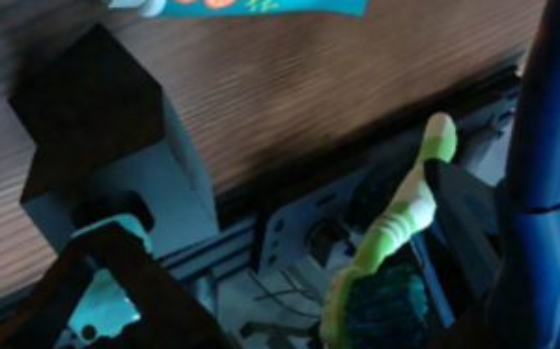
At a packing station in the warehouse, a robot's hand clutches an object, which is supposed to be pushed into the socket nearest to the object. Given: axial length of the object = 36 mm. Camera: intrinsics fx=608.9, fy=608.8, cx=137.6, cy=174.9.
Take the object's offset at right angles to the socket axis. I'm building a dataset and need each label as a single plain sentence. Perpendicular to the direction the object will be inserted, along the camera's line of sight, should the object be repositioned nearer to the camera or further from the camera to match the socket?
It should be repositioned nearer to the camera.

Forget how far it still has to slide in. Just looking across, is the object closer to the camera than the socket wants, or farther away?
farther away

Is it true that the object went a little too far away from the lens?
Yes
